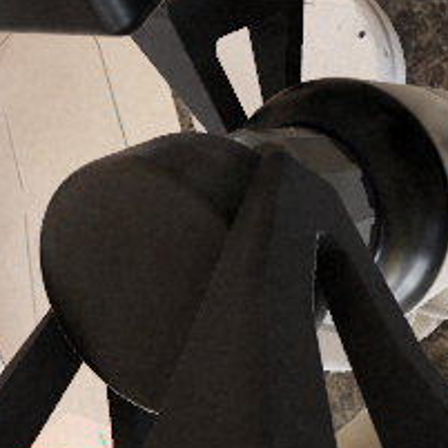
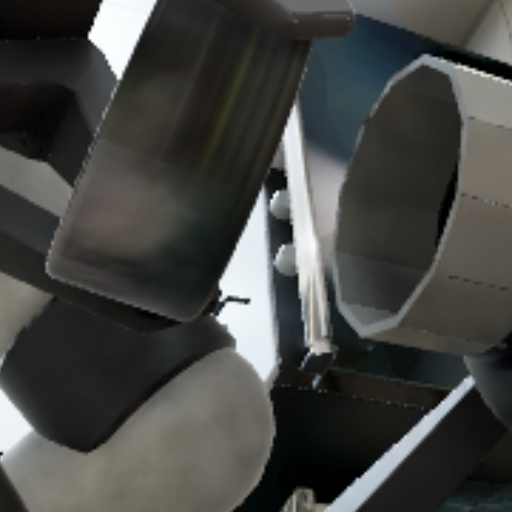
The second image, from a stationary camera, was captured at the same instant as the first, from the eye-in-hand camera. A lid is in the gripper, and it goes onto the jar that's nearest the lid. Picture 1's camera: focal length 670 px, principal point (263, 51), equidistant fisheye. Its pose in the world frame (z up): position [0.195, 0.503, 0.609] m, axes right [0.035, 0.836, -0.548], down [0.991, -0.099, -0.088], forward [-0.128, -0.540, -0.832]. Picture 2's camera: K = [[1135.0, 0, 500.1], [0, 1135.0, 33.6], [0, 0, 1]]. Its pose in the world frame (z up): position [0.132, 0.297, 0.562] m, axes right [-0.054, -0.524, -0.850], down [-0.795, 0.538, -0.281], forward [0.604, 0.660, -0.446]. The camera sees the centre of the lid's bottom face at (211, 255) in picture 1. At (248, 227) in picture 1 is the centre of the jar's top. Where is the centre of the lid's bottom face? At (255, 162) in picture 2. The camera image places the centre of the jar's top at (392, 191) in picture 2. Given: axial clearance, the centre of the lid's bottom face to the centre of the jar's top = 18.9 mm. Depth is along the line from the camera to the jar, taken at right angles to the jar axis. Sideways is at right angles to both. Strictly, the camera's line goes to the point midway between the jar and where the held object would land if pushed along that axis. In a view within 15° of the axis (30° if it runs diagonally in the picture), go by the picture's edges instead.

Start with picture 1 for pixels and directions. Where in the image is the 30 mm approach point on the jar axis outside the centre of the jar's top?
(148, 248)
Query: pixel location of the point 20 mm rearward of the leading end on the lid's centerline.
(146, 300)
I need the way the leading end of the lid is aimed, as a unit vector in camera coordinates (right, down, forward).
[0.44, -0.10, 0.89]
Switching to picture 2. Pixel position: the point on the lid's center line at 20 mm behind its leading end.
(116, 110)
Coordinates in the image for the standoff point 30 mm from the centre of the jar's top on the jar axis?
(188, 141)
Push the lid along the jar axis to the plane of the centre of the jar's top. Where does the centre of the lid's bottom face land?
(376, 191)
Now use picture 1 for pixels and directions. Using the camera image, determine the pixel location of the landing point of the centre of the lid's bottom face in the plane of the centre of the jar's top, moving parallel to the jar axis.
(268, 240)
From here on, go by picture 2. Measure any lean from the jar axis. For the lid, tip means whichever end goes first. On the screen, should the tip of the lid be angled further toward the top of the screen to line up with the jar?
Yes
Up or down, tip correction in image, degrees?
Up 6°
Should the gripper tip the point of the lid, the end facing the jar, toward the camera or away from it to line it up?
Away from it
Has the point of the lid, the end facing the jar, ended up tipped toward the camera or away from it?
Toward the camera
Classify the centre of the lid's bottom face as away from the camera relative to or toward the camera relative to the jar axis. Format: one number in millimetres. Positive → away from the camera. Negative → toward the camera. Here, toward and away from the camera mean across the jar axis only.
5.4
